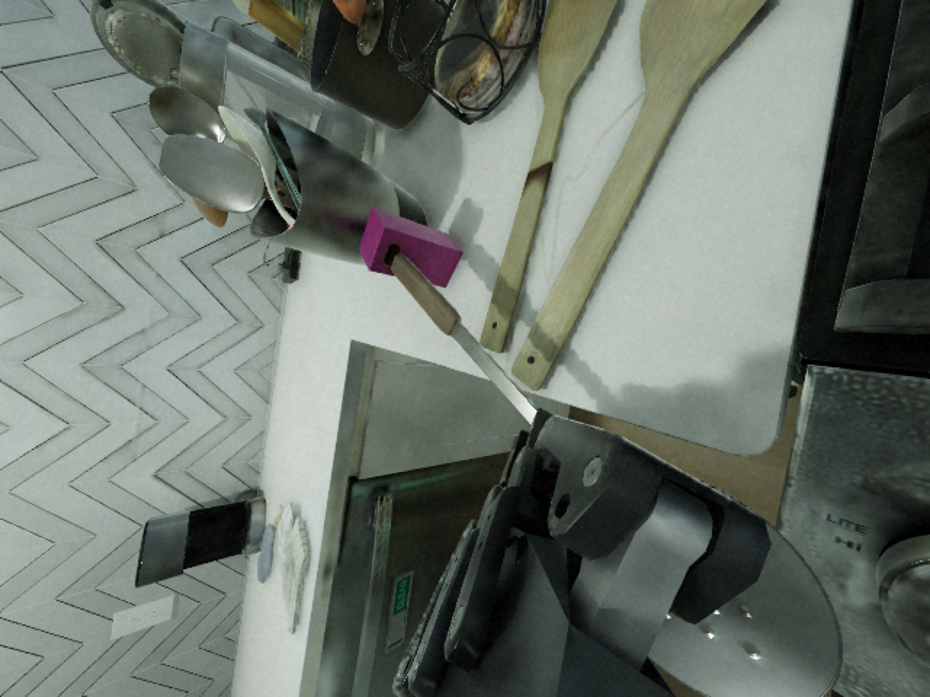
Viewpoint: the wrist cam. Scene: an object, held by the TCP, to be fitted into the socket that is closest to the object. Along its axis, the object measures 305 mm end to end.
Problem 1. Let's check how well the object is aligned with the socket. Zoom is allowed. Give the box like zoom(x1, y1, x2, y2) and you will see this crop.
zoom(330, 190, 480, 340)
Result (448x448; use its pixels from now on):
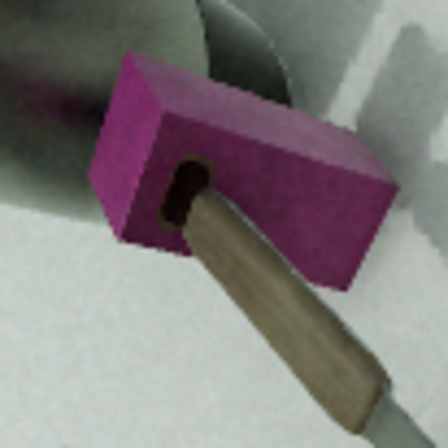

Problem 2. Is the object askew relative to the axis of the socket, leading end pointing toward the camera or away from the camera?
toward

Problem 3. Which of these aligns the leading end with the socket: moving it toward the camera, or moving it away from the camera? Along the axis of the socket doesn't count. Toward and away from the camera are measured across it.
toward

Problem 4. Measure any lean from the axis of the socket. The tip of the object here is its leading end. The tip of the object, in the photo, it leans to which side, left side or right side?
left

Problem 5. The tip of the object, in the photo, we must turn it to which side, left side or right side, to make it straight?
right

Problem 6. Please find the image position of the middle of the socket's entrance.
(185, 193)

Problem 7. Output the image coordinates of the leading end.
(198, 212)

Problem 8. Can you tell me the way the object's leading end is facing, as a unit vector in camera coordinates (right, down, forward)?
[-0.56, -0.64, 0.53]

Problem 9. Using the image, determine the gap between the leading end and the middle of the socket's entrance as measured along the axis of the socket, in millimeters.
3.8 mm

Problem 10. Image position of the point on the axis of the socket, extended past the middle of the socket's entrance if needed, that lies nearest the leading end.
(189, 200)

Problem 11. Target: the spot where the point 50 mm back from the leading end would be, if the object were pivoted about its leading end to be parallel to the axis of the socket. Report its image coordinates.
(253, 311)

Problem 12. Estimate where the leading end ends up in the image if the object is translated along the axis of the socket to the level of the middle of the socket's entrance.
(194, 205)
